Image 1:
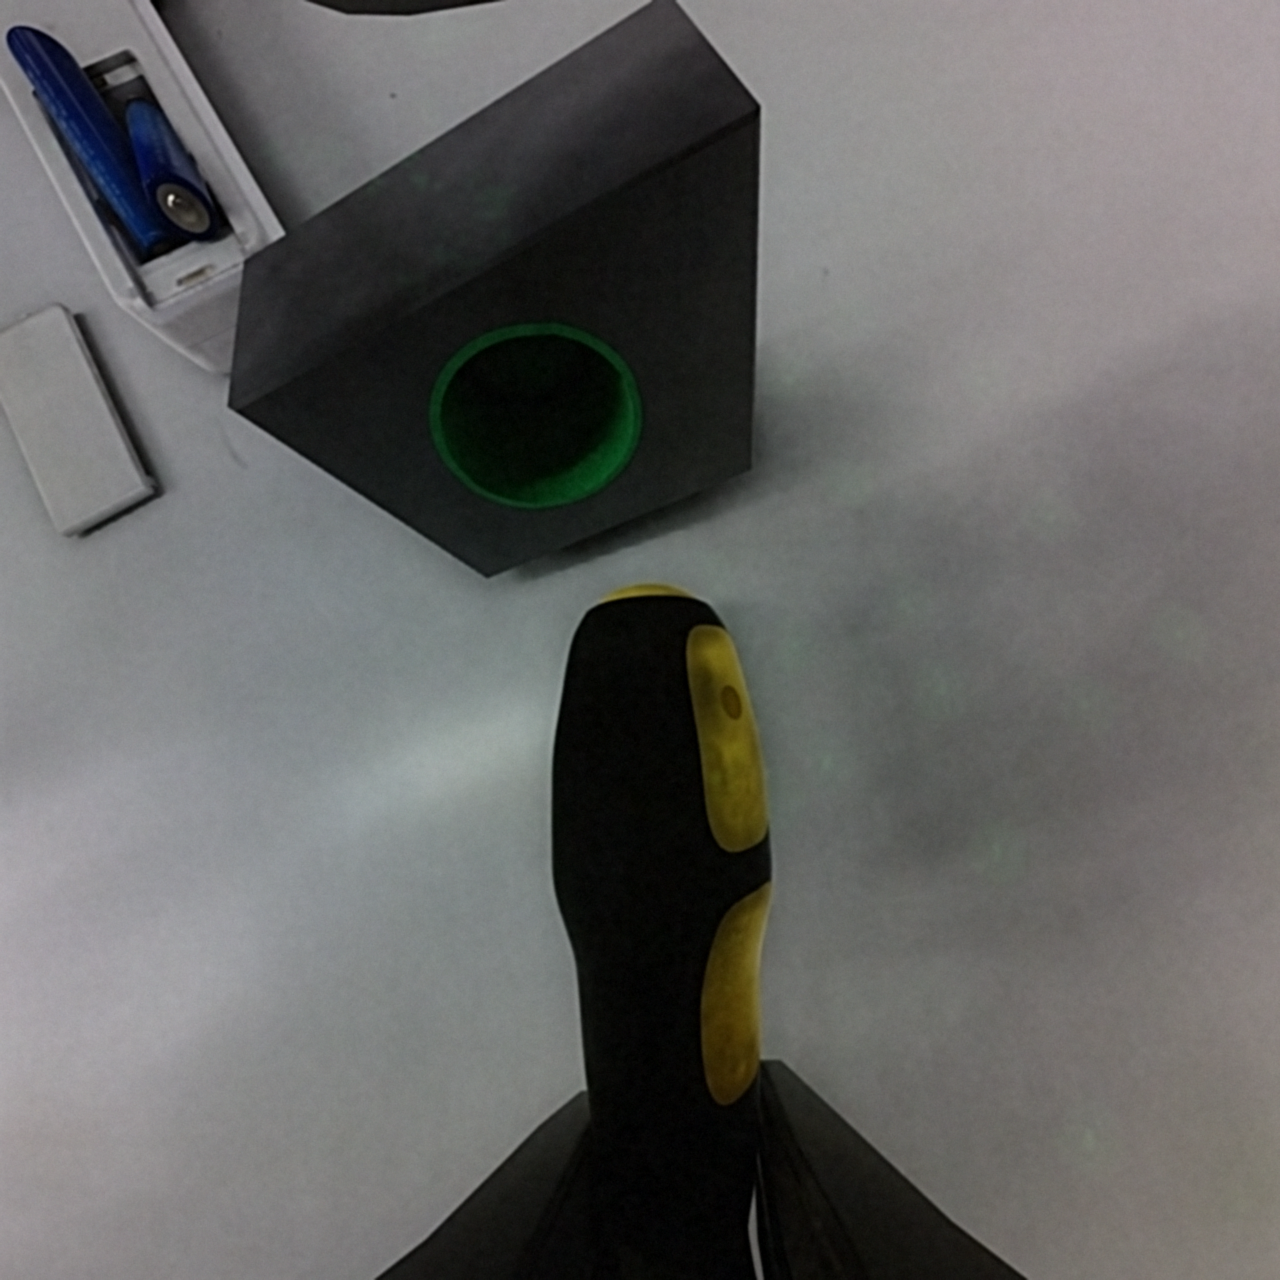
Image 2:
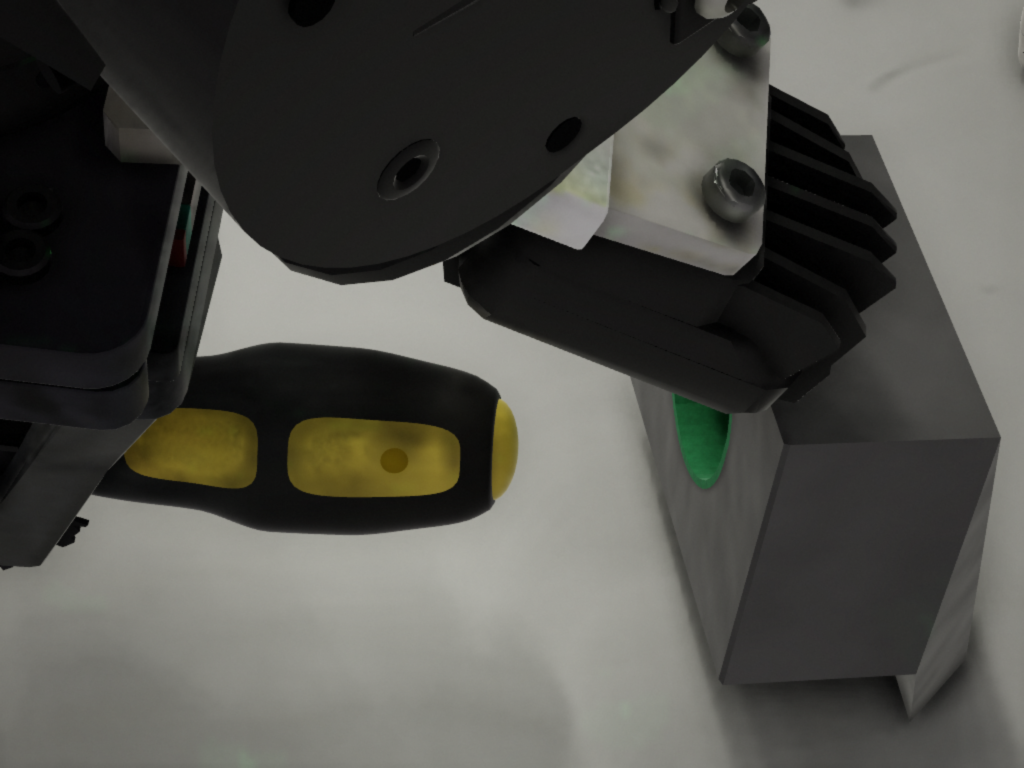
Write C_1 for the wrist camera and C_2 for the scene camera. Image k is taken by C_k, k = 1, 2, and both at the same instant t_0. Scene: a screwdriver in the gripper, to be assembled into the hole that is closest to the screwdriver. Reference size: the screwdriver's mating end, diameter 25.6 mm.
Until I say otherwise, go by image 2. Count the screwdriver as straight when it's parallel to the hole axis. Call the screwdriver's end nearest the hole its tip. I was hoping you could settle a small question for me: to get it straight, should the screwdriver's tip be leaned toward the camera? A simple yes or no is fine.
No
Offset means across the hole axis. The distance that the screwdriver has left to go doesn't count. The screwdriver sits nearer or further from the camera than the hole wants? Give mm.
Nearer, 1 mm.
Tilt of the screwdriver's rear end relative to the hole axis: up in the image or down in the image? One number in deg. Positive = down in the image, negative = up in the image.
-5
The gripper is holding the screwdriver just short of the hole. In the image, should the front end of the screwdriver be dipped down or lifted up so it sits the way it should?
up
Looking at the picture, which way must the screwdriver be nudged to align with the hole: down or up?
Up
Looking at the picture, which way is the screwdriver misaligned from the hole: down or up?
Down
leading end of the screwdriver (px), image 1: (646, 588)
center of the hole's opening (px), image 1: (544, 436)
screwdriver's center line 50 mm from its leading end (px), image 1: (669, 1010)
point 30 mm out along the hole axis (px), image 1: (590, 618)
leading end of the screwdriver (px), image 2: (518, 450)
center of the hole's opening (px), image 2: (700, 381)
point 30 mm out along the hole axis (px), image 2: (487, 387)
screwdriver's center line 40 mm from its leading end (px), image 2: (226, 434)
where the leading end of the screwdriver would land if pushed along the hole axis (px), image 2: (705, 443)
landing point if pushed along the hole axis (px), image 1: (600, 441)
